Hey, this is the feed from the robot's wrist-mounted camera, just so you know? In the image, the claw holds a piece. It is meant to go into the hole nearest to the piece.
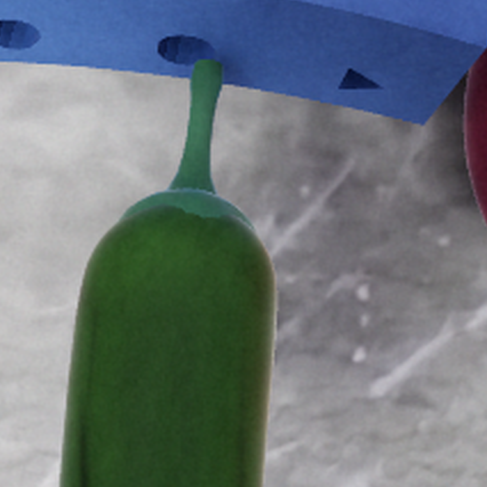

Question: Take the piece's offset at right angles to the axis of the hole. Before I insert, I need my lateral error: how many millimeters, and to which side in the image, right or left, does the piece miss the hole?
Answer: 3.8 mm, right
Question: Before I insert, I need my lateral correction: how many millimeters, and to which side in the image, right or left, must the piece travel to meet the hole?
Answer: 3.8 mm, left
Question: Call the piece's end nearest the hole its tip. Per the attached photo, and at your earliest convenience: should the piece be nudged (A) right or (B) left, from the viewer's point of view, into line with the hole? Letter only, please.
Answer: B
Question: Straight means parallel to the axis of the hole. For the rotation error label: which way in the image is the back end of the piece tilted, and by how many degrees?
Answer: Right, 3°
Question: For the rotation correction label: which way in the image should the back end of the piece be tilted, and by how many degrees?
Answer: Left, 3°
